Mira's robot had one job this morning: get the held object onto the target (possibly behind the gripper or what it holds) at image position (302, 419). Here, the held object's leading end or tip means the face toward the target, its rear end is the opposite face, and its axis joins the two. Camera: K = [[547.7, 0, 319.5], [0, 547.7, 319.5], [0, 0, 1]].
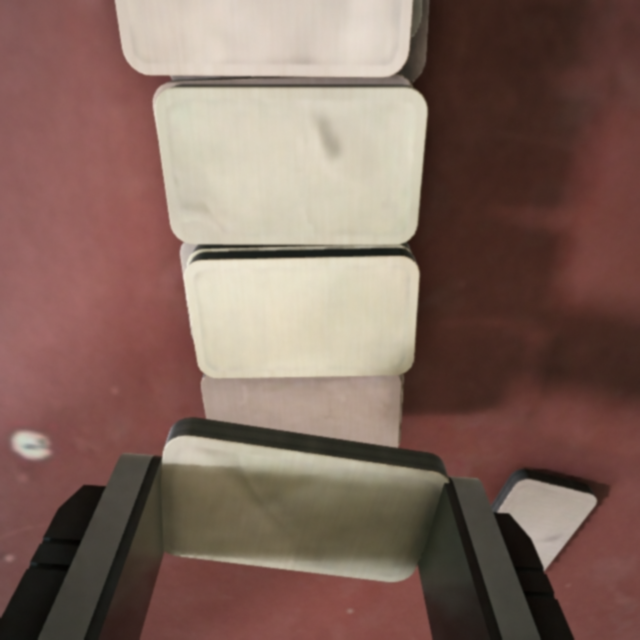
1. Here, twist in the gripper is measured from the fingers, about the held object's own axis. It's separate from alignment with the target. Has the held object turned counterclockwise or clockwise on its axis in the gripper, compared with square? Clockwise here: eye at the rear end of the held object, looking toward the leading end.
Clockwise

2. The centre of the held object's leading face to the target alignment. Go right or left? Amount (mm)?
0 mm

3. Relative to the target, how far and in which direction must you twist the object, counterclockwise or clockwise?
Twist it 14° counterclockwise.

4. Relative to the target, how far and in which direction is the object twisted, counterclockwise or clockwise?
It's twisted 14° clockwise.

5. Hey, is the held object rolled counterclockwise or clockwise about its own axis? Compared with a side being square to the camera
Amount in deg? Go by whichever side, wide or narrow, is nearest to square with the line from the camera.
10° clockwise

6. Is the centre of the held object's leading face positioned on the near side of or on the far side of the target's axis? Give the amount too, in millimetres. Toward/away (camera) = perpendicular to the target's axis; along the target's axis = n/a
11 mm to the near side

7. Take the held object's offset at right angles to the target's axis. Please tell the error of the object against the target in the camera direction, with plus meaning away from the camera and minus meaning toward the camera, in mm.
-11 mm

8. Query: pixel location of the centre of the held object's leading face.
[299, 494]

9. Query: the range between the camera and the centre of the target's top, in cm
13.7 cm

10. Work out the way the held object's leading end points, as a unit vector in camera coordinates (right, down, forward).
[-0.01, -0.49, 0.87]

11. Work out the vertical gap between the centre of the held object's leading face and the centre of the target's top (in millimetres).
35

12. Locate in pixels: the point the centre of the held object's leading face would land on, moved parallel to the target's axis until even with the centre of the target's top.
[306, 380]
